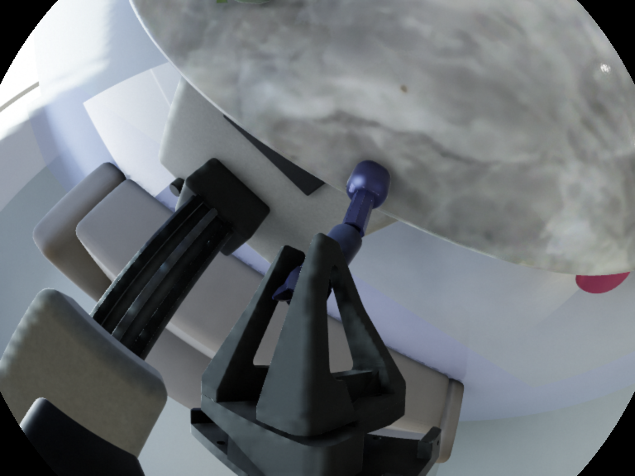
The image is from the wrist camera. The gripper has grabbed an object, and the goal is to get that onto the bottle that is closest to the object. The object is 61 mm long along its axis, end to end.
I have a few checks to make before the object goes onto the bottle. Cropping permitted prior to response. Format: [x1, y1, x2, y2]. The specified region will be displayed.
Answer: [290, 180, 390, 280]
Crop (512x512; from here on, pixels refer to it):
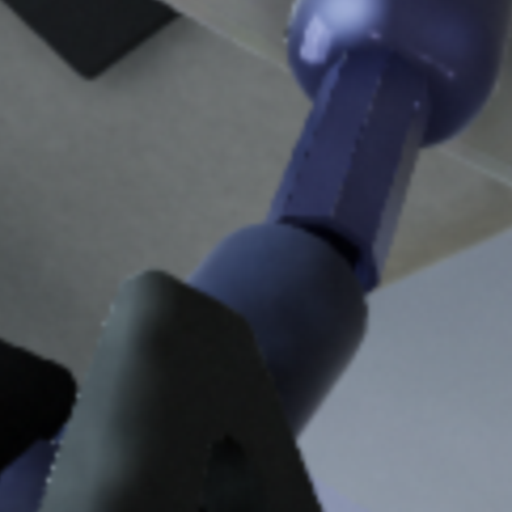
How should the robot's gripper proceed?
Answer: Tilt the object's back end 9.5° to the right and 10.5° away from the viewer, pivoting on its leading end. Shift the object 1.8 mm to the right and 2.4 mm away from the viewer. Then guide it straight on.
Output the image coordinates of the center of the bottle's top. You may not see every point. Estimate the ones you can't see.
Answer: (316, 263)
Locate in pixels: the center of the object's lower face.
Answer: (285, 301)
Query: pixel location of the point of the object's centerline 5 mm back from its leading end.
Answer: (268, 323)
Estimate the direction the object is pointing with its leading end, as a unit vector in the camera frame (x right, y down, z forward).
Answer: [0.47, -0.49, 0.74]
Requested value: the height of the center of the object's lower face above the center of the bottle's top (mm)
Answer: 9.8 mm
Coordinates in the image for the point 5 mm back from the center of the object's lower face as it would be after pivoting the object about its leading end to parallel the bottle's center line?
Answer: (272, 331)
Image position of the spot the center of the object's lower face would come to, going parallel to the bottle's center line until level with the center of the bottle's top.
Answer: (307, 245)
